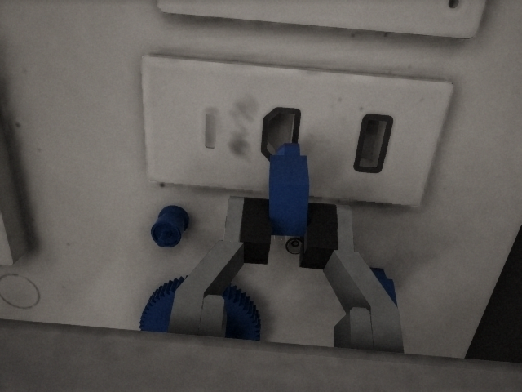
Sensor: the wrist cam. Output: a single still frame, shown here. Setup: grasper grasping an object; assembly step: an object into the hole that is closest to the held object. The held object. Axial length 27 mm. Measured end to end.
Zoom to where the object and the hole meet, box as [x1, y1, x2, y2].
[220, 40, 400, 220]
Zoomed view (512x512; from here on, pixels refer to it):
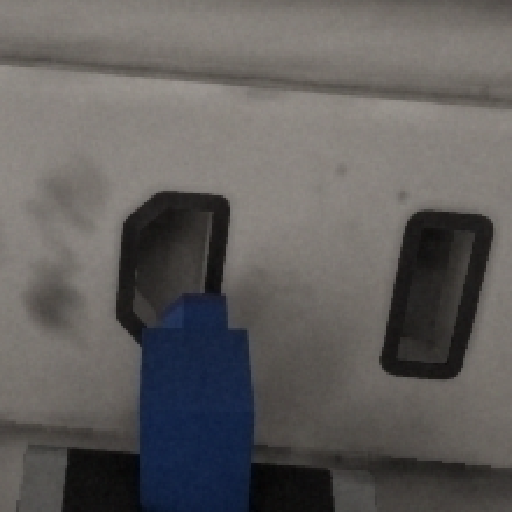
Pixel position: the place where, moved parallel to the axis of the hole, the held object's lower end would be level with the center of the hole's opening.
(191, 318)
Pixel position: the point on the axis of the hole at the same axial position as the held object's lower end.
(170, 307)
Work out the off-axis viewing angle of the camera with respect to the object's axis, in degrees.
33°
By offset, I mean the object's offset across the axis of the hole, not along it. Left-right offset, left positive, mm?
-2.8 mm
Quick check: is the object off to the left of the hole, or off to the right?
It's off to the right.
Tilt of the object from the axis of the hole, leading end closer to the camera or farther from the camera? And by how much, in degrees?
closer, 13°
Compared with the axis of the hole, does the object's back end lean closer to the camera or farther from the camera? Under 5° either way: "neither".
farther
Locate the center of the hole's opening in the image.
(171, 275)
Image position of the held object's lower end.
(192, 353)
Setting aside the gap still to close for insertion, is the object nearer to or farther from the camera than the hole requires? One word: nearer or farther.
farther
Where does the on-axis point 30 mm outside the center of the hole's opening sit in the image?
(169, 349)
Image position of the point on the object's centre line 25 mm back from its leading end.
(193, 477)
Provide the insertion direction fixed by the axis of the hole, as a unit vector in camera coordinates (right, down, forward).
[0.05, -0.42, 0.90]
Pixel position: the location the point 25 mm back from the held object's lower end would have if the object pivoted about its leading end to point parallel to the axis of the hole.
(195, 433)
